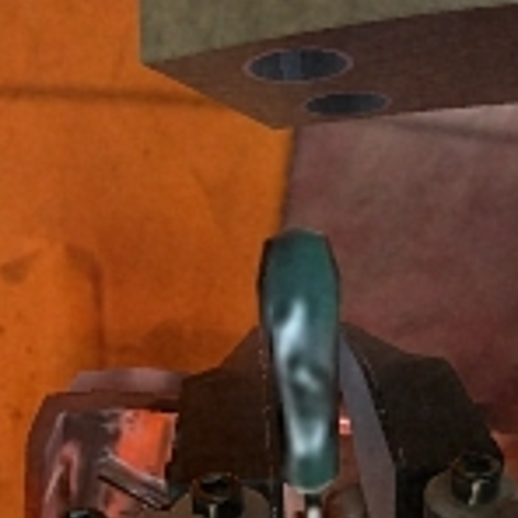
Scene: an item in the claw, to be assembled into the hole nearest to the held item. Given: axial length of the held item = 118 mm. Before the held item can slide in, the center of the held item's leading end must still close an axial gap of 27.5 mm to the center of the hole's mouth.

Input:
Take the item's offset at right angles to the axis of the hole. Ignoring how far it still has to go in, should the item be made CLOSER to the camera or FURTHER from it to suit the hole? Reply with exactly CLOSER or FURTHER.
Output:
CLOSER
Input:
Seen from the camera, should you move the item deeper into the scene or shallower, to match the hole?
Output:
Shallower
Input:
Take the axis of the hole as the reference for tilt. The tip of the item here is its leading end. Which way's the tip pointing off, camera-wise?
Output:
Toward the camera.
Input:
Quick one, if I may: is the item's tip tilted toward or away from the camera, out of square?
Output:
Toward
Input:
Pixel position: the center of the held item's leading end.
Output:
(295, 223)
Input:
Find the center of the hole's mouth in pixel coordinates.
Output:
(298, 66)
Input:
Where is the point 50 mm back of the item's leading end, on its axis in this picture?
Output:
(311, 496)
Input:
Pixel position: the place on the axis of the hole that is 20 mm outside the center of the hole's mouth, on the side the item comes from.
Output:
(305, 177)
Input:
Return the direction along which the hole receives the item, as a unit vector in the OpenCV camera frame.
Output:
[-0.05, -1.00, -0.07]
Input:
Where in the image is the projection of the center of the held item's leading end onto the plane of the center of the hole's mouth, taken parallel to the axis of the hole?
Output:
(286, 73)
